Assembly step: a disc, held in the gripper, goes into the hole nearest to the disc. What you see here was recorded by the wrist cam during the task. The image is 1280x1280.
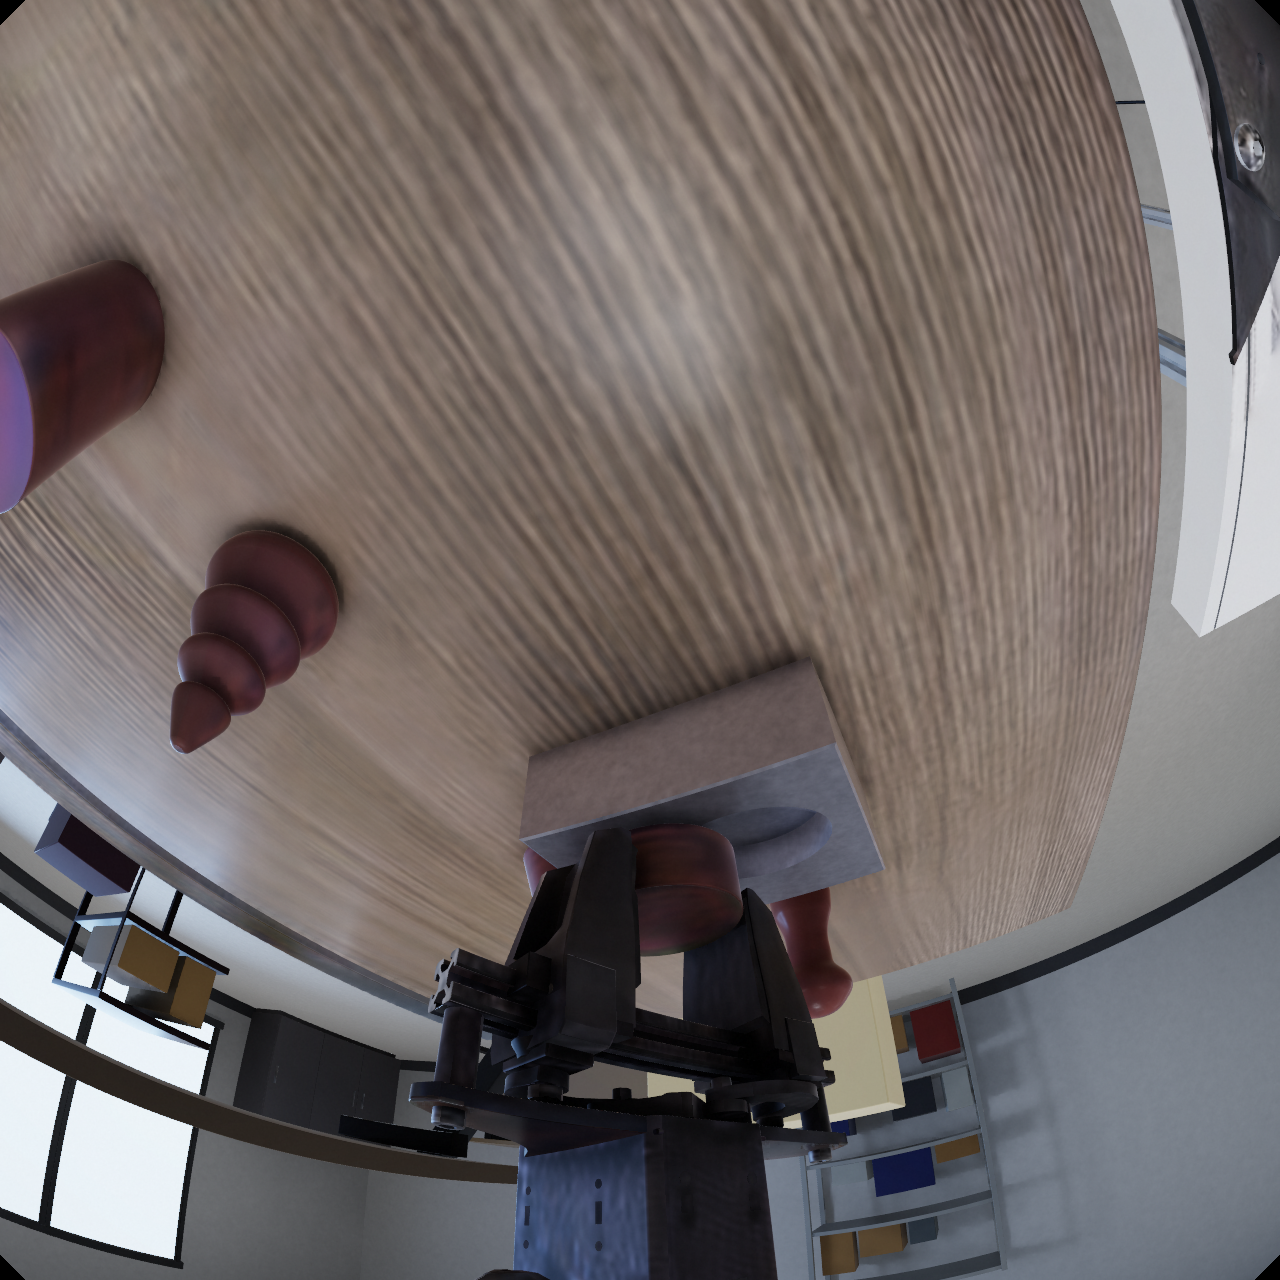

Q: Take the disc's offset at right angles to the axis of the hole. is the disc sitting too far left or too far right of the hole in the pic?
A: too far left

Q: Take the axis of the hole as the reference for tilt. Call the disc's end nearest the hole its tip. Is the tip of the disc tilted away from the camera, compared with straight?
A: Yes
